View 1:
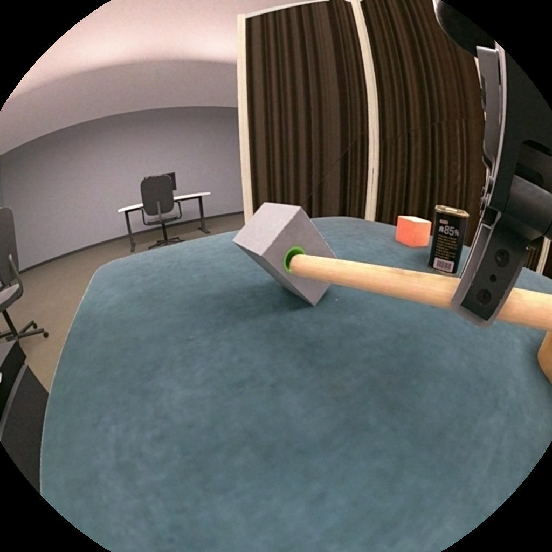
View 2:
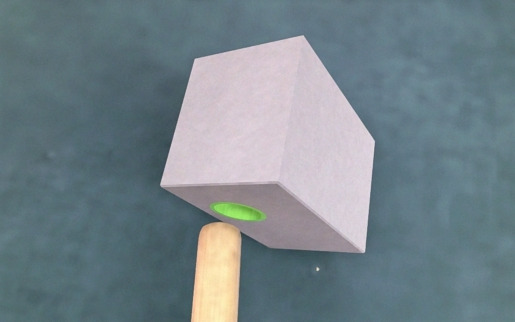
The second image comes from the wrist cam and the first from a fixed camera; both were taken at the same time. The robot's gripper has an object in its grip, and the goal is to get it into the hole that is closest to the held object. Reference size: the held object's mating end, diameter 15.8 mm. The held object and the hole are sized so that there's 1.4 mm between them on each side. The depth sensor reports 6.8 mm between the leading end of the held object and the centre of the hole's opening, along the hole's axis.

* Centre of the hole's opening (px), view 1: (295, 260)
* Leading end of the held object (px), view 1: (295, 264)
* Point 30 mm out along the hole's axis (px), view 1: (322, 272)
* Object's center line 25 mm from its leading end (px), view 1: (321, 268)
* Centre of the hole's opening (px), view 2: (238, 212)
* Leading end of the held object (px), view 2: (221, 226)
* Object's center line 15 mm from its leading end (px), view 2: (217, 266)
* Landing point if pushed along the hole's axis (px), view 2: (224, 209)
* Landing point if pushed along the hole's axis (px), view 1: (289, 261)

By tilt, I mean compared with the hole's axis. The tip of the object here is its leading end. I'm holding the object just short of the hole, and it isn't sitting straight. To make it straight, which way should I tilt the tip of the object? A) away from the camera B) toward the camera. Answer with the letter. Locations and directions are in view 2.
B

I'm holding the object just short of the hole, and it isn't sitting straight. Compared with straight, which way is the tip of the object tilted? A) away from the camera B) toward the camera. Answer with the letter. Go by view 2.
A

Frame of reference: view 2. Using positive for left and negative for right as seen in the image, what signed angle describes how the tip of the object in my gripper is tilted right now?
7.2°

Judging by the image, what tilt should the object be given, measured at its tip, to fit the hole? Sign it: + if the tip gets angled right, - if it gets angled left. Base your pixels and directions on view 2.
7.2°

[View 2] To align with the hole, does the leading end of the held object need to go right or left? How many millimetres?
5.1 mm right

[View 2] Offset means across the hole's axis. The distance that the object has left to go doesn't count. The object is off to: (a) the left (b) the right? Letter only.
a

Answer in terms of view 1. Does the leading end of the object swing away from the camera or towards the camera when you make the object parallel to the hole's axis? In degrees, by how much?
0.7° away

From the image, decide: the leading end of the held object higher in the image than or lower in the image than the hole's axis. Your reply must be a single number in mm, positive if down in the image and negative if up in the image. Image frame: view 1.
2.8

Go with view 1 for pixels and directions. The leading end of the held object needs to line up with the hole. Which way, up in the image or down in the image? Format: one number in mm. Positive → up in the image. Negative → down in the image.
2.8
